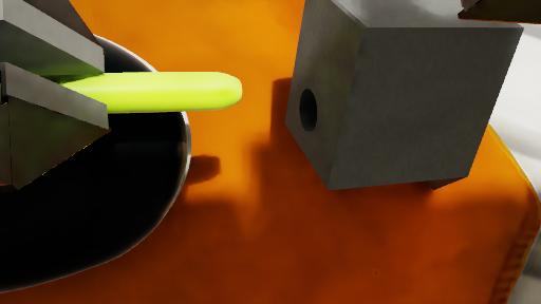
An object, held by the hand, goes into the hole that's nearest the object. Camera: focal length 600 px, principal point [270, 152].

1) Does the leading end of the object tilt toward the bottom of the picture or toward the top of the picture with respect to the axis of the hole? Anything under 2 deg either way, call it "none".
none

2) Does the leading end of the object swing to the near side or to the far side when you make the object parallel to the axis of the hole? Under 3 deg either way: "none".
none

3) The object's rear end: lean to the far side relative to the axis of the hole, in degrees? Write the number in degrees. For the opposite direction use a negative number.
-1

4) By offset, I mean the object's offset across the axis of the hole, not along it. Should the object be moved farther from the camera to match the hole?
Yes

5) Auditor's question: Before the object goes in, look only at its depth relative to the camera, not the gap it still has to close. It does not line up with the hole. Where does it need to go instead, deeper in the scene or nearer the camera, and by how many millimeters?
Deeper in the scene, 3 mm

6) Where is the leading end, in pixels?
[239, 90]

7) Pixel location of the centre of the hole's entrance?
[308, 110]

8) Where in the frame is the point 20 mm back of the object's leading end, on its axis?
[163, 91]

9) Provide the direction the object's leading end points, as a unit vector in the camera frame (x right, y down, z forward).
[0.93, -0.05, 0.35]

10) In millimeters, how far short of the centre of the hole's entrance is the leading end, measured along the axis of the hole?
21 mm

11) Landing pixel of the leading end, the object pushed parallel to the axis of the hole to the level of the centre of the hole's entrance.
[311, 88]
